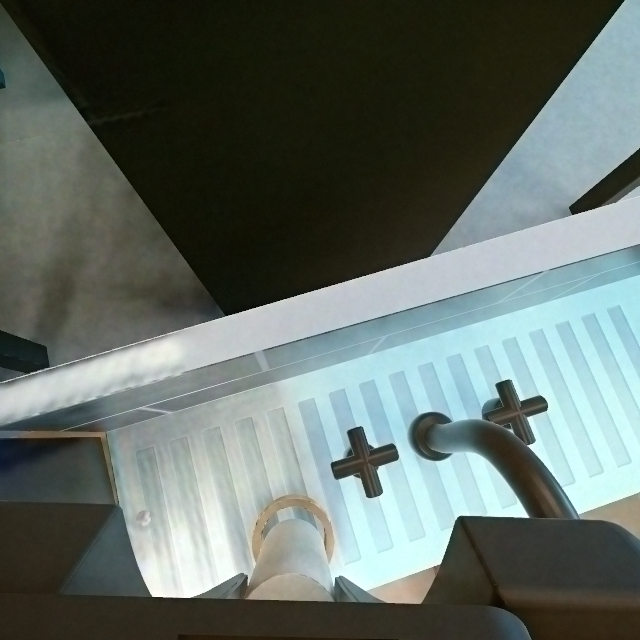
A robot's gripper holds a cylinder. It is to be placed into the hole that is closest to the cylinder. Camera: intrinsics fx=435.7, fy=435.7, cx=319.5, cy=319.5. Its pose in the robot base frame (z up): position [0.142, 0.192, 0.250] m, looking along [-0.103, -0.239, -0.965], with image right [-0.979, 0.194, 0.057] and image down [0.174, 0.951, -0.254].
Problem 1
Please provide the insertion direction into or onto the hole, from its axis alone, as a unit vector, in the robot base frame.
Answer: [0.00, 0.00, -1.00]

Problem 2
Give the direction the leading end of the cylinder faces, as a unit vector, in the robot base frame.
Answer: [-0.01, 0.01, -1.00]

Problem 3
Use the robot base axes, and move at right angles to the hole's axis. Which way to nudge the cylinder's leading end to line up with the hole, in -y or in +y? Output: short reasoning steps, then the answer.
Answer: Move right ≈ 0.0 mm, along [-0.98, 0.19, 0.00]
Move down in the image ≈ -2.0 mm, along [0.19, 0.98, 0.00]
y: 0.0 × 0.19 + -2.0 × 0.98 = -2.0 mm
Answer: -y

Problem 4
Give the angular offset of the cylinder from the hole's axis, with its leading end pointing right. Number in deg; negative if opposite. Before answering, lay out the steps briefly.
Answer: Leading end at [293, 552]
50 mm back along its center line: [291, 587]
If it were straight, that would be at [292, 589]
The difference has a component of 1.6 px left
At about 2.82 px/mm, that's 1.6 / 2.82 = 0.6 mm
Its rear end leans asin(0.6 / 50) = 1° that way, so its leading end points right
Answer: 1

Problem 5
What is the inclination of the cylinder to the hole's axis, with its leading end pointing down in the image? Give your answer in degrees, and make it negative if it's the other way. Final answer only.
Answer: 1

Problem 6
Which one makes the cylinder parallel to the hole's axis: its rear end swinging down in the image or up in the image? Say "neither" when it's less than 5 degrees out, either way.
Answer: neither

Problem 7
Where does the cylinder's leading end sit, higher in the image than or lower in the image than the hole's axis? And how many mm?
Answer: Lower, 2.0 mm

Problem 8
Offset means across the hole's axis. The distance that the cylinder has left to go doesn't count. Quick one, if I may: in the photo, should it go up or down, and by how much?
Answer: Up, 2.0 mm

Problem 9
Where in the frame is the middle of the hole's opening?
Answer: [293, 542]

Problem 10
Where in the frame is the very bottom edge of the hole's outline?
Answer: [292, 579]

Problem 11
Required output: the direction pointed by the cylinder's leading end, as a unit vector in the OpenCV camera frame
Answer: [-0.05, 0.27, 0.96]

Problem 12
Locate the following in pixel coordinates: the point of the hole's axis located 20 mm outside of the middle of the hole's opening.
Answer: [293, 552]

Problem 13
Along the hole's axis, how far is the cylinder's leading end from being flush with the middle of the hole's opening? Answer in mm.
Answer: Can't tell exactly from nearly end-on: about 0 to 17 mm. A side view would settle it.

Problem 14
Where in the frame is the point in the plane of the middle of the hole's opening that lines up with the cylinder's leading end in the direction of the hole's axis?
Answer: [293, 546]
